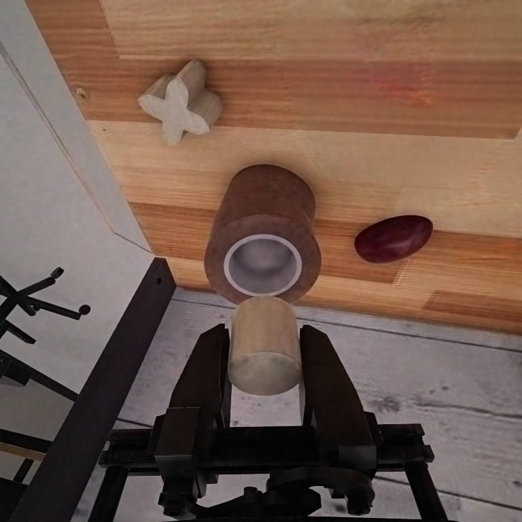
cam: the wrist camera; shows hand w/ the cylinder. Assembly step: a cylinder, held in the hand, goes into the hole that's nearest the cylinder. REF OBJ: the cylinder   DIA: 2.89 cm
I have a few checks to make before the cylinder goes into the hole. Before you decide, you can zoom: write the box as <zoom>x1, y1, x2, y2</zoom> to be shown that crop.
<zoom>160, 190, 360, 390</zoom>
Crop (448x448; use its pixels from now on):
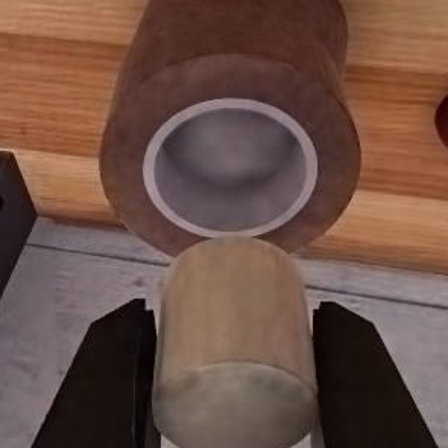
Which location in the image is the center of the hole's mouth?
(230,173)
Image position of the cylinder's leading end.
(233,286)
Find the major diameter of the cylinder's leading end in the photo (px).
141
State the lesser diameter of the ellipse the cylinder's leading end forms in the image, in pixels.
99
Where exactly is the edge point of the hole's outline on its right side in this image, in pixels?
(306,171)
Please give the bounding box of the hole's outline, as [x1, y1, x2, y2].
[154, 108, 306, 231]
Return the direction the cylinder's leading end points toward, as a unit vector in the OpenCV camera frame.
[-0.01, -0.58, 0.82]
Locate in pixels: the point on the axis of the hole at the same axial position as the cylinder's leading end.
(233,247)
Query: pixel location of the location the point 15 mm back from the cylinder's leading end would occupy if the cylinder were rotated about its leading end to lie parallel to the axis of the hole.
(235,345)
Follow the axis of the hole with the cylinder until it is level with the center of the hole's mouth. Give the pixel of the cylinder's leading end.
(230,211)
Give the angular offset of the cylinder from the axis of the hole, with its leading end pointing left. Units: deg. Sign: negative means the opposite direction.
-0.8
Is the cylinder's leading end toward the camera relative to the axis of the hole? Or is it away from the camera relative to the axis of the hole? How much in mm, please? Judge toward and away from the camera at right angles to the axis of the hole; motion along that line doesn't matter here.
11 mm away
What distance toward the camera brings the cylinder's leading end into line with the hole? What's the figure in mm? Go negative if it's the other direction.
11
